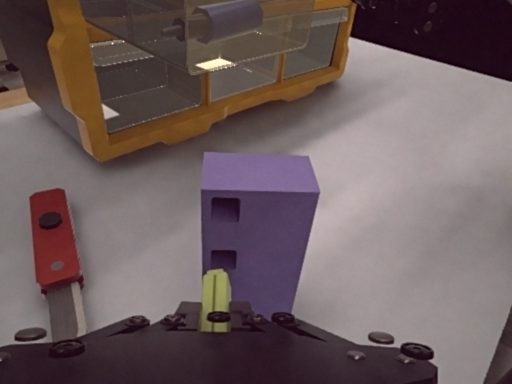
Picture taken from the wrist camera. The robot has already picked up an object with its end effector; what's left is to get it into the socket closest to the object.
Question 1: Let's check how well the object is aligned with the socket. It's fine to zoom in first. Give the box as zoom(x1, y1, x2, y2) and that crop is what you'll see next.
zoom(140, 210, 300, 370)
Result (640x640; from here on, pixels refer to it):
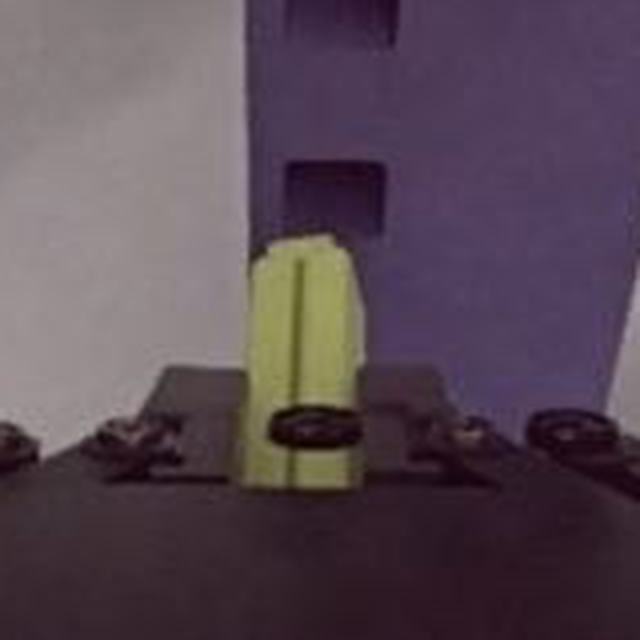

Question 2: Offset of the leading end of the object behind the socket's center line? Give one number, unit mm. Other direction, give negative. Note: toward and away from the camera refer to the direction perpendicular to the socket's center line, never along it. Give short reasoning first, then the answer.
Leading end at (308, 265), socket at (335, 200)
Gap along the axis ≈ 12.7 mm
Pushed straight in, it lands at (311, 178)
Its miss has a component of 22.0 px toward the viewer
Scale that way ≈ 5.82 px/mm
Offset = 22.0 / 5.82 = 3.8 mm
Final answer: -3.8

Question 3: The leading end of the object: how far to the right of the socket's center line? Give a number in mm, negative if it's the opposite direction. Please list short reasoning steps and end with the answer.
Leading end at (308, 265), socket at (335, 200)
Gap along the axis ≈ 12.7 mm
Pushed straight in, it lands at (311, 178)
Its miss has a component of 24.4 px to the left
Scale that way ≈ 8.58 px/mm
Offset = 24.4 / 8.58 = 2.8 mm
Final answer: -2.8

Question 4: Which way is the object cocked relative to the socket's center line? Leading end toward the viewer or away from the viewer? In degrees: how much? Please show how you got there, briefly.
If it were straight, the object would be seen about 51° from end-on
It's seen about 48° from end-on
Its back end leans 51 - 48 = 3° toward the viewer, so its leading end points away from the viewer
Final answer: away, 3°

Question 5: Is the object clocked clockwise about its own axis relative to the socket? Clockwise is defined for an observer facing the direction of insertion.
no

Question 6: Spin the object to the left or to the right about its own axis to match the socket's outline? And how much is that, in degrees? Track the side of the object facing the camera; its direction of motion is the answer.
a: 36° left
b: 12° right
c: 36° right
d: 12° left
b

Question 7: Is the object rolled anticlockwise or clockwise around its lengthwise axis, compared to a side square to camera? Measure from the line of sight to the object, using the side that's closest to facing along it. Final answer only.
anticlockwise

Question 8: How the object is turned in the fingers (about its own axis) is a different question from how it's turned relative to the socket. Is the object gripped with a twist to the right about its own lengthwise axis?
no
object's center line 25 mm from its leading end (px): (301, 465)
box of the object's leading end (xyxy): [266, 230, 348, 299]
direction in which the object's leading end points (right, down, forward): [-0.06, -0.57, 0.82]
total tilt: 3°
